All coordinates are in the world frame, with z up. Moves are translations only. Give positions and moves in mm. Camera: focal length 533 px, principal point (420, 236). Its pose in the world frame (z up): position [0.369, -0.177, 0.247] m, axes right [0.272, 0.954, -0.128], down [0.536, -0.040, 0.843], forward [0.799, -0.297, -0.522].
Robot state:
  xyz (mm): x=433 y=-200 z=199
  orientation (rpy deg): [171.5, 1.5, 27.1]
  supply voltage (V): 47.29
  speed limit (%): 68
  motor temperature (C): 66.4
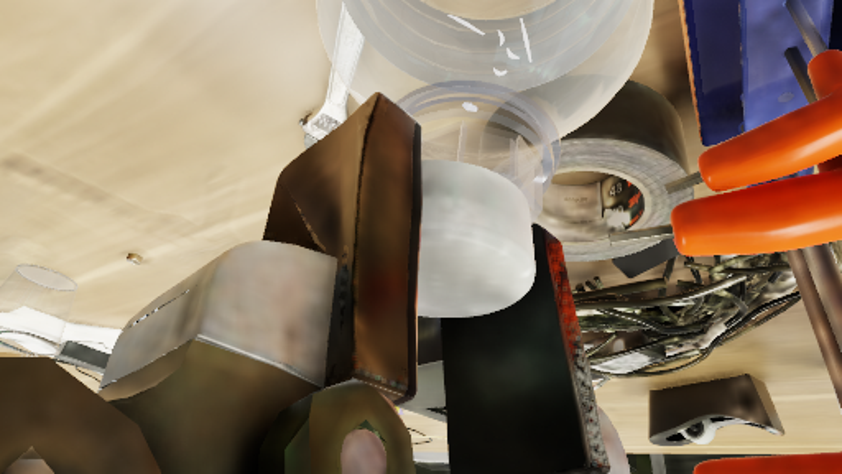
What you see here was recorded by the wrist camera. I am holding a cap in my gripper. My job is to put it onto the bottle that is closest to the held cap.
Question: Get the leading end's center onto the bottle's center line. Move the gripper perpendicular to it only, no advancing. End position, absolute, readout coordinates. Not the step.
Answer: x=434 y=-196 z=199
